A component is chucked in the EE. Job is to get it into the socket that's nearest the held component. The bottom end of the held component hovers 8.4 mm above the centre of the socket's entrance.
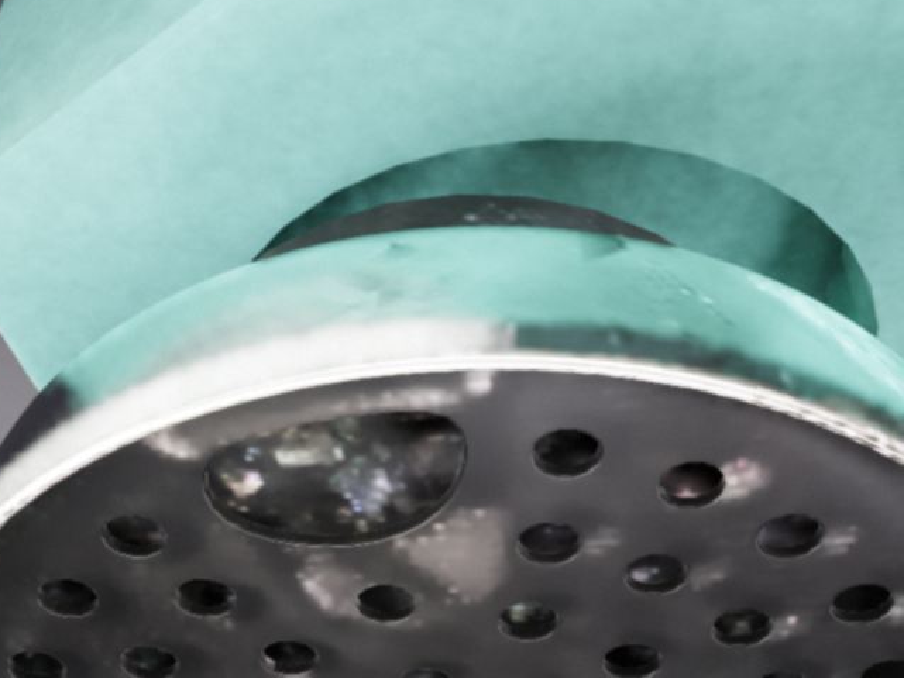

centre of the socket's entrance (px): (540, 372)
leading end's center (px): (469, 442)
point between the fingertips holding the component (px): (461, 589)
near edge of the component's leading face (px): (453, 187)
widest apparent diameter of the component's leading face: 620 px
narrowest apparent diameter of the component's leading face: 438 px
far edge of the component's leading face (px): (482, 632)
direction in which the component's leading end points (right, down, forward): [0.05, -0.61, 0.79]
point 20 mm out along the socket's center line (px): (550, 542)
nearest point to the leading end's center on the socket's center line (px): (544, 439)

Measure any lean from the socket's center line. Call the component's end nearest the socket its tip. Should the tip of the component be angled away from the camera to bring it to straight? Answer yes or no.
no

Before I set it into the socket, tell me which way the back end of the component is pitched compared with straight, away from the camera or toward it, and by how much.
Toward the camera by 11°

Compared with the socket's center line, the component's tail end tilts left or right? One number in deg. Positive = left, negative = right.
-1

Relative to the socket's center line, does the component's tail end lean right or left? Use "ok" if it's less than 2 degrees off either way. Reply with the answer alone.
ok
